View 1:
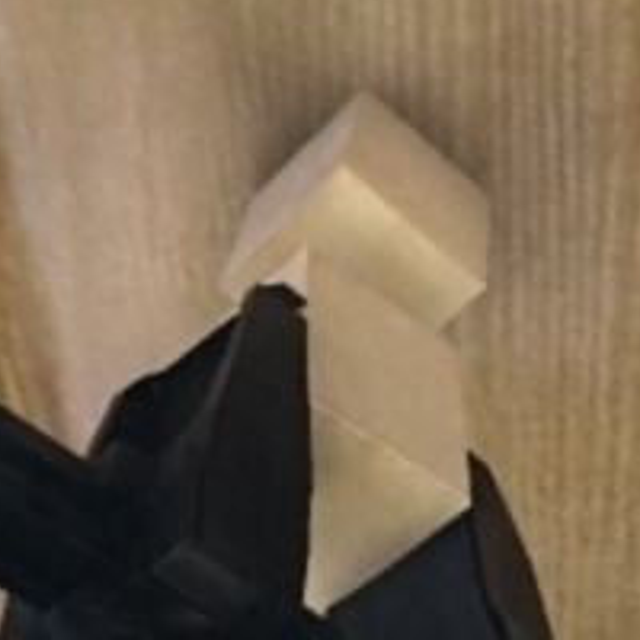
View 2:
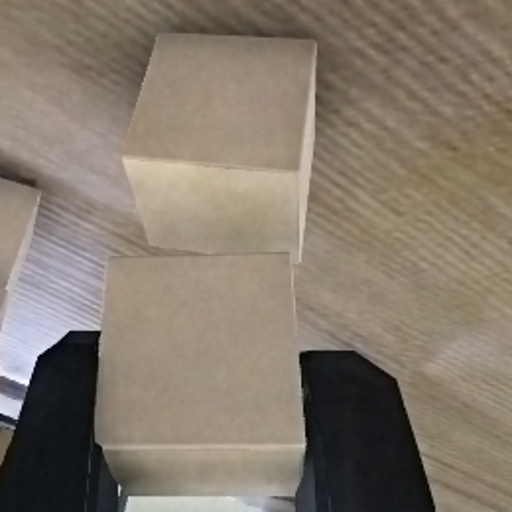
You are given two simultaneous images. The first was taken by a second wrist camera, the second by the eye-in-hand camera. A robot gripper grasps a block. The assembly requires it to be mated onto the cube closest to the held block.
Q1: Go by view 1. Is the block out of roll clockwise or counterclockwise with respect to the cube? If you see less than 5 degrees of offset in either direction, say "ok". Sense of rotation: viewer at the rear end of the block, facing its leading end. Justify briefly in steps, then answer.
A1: Across its leading end, its midline runs from [240, 302] to [390, 401]
Matched to the cube, that would run from [238, 303] to [391, 400]
So it's rolled about 1° clockwise
=> ok

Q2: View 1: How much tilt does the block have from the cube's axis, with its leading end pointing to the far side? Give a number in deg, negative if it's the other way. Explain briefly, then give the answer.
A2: If it were straight, the block would be seen about 36° from end-on
It's seen about 42° from end-on
Its rear end leans 42 - 36 = 6° to the far side, so its leading end points to the near side
=> -6

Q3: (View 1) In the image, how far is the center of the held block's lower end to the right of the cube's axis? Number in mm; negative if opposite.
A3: -2.7

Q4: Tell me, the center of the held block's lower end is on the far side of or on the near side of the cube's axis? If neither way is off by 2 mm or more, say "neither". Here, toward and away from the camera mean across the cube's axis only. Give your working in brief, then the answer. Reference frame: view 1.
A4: View 1: leading end at [317, 353], cube at [351, 288]
View 2: leading end at [204, 291], cube at [215, 215]
Let g be the gap along the axis, d the offset away from view 1's camera, and s the offset to the right in view 1
s ≈ -2.7 mm
In view 1 it looks 10.1 mm out along the axis: 0.54 g + 0.84 d + 0.01 s = 10.1
In view 2 it looks 13.1 mm out along the axis: 0.86 g + 0.38 d - 0.34 s = 13.1
Solving: g = 12.3 mm, d = 4.1 mm
=> far side

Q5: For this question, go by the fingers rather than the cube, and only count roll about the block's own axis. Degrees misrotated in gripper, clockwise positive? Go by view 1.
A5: -5°

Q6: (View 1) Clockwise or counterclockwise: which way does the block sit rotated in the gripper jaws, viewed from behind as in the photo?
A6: Counterclockwise

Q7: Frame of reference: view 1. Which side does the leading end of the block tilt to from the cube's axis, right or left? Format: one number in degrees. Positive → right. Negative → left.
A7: -8

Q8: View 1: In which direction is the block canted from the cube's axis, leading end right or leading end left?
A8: left
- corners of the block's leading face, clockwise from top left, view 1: [175, 361], [308, 240], [458, 345], [326, 453]
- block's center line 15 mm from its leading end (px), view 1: [315, 428]
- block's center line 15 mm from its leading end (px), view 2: [204, 377]
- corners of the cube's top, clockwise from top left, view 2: [118, 157], [300, 173], [300, 265], [147, 248]
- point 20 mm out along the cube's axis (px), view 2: [195, 320]
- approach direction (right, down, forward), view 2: [0.19, -0.78, 0.59]
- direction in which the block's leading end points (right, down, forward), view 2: [0.03, -0.80, 0.60]
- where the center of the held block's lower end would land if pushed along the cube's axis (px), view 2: [216, 229]
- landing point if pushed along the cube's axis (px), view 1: [328, 307]

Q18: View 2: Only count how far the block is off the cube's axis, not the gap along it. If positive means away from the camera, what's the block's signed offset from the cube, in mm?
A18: +4.9 mm

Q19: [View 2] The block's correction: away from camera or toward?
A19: Toward the camera.
